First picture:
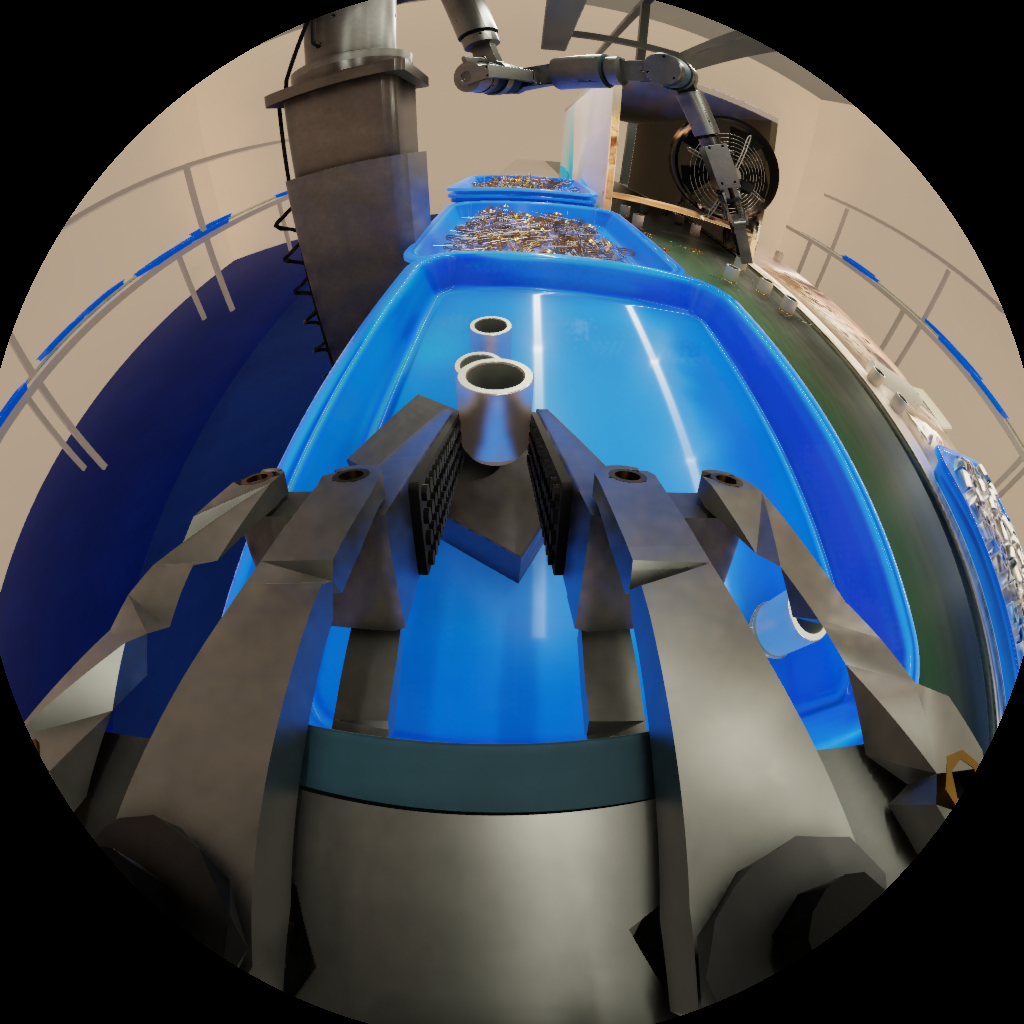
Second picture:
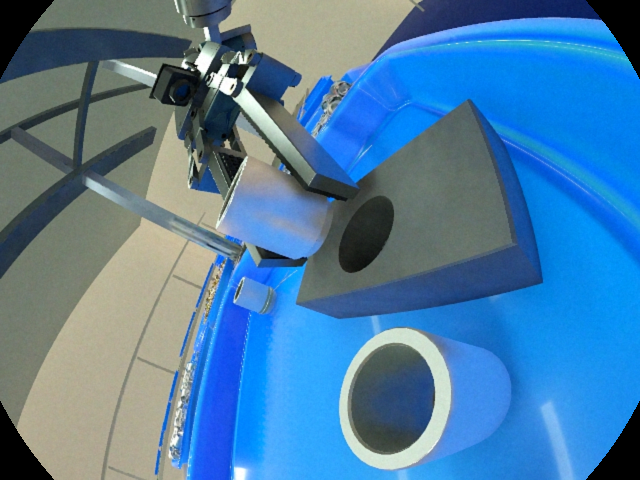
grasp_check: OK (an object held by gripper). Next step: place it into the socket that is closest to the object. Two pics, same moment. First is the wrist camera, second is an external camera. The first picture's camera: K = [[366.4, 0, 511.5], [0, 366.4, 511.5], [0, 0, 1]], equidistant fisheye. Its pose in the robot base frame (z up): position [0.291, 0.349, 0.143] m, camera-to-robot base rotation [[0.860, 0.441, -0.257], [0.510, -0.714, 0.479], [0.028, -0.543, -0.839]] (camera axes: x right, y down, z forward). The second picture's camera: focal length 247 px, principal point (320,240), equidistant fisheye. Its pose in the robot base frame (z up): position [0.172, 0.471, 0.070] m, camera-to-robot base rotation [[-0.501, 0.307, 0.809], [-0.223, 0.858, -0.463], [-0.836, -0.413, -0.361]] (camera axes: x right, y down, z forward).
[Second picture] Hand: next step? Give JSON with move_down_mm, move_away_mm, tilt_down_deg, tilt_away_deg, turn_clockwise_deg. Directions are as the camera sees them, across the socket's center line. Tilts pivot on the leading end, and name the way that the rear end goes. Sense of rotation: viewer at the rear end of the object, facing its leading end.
{"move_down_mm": -6.2, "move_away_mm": -10.6, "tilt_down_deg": -3, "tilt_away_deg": 6, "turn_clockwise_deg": 0}

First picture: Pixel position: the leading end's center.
(495,447)

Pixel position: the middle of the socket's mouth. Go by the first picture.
(471,454)

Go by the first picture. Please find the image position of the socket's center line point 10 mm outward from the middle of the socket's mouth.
(469,437)

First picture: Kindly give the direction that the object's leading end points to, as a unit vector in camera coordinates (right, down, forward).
[-0.03, 0.64, 0.77]

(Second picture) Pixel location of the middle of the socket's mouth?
(363,232)

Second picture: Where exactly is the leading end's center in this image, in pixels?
(315,228)

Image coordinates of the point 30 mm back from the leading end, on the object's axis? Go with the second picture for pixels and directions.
(233,193)

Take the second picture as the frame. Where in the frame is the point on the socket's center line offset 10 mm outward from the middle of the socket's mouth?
(338,218)

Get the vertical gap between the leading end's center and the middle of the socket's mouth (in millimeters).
11.7 mm

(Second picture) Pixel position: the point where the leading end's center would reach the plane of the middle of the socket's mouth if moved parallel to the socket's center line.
(342,242)

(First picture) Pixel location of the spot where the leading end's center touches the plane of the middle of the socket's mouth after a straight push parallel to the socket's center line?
(495,467)

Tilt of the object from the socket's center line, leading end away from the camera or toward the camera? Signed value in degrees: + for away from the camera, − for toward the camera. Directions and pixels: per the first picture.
-7

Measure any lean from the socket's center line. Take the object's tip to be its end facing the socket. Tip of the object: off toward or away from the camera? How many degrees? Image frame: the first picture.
Toward, 7°
